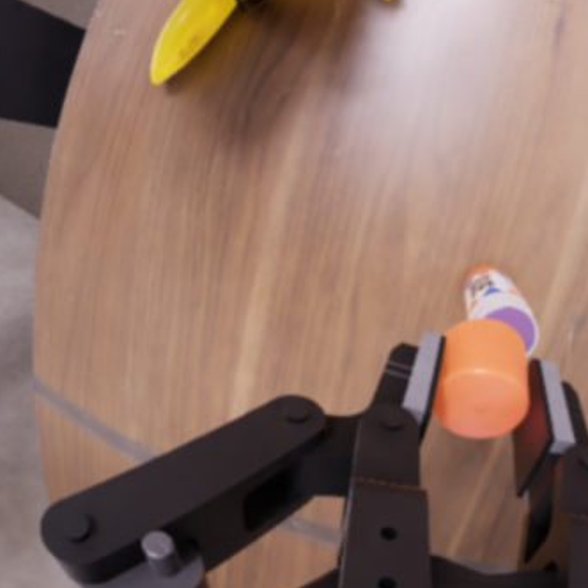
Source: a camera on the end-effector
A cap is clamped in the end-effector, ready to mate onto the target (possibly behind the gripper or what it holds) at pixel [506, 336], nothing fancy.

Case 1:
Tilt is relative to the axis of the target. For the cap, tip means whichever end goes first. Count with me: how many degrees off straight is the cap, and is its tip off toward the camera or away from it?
15 degrees, toward the camera.

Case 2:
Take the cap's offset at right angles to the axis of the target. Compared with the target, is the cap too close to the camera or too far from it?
Too close

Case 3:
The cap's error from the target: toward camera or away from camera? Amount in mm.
Toward camera, 6 mm.

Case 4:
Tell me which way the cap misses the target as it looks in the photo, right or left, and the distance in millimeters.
Left, 10 millimeters

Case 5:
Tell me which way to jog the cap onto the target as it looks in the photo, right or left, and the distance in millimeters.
Right, 10 millimeters

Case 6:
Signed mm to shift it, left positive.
-10 mm

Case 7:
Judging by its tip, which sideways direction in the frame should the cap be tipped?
Left

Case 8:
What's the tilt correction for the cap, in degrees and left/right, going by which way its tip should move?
9° left
